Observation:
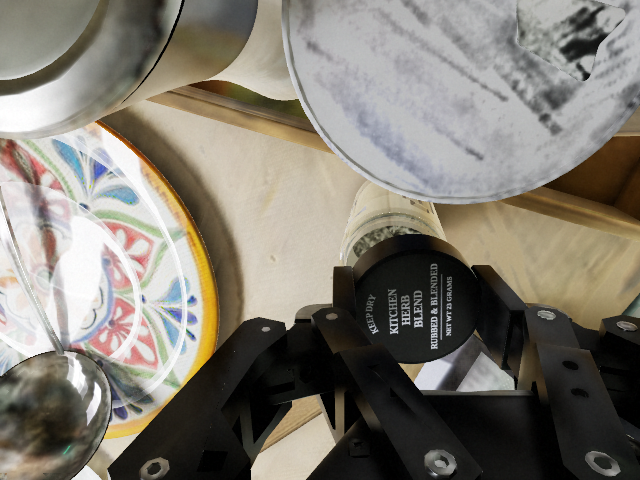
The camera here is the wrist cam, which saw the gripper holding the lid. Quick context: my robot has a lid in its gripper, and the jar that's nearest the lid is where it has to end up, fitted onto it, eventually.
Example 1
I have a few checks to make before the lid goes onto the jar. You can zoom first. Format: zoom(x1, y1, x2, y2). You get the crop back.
zoom(270, 170, 510, 410)
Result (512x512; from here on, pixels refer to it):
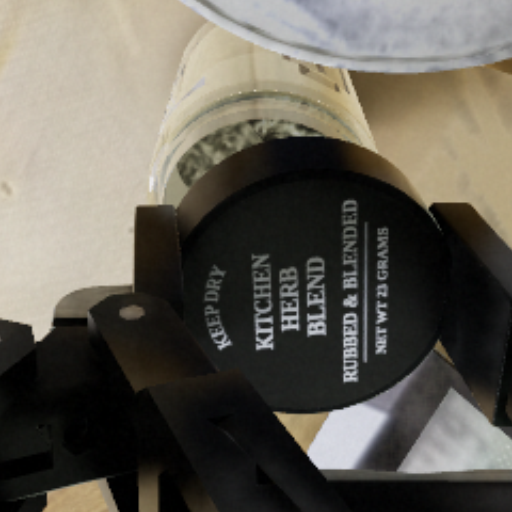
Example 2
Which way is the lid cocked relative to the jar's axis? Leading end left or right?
left
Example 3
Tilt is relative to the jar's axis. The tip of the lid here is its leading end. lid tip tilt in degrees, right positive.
-6.8
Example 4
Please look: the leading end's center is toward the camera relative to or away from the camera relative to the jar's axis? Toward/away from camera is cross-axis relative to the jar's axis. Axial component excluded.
away
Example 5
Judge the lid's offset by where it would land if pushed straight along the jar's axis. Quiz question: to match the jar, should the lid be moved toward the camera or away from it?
Toward it
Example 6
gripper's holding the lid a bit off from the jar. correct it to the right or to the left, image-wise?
to the left
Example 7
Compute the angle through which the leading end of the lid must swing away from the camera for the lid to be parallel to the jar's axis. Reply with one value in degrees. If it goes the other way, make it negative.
4.2
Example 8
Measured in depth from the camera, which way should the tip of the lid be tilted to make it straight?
Away from the camera
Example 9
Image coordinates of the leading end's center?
(296, 258)
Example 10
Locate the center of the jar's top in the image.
(264, 220)
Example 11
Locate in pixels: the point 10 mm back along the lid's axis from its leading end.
(306, 287)
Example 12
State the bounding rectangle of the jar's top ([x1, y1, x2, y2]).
[149, 109, 384, 322]
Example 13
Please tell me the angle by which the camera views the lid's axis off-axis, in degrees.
31.3°
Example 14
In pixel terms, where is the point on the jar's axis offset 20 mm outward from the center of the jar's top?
(266, 268)
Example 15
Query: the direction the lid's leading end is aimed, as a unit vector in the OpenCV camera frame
[0.02, -0.39, 0.92]
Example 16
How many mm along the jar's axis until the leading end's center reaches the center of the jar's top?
5.4 mm
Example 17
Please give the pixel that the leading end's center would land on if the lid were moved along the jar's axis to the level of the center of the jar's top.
(295, 246)
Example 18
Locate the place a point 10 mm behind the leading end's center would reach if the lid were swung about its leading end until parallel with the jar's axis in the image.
(299, 284)
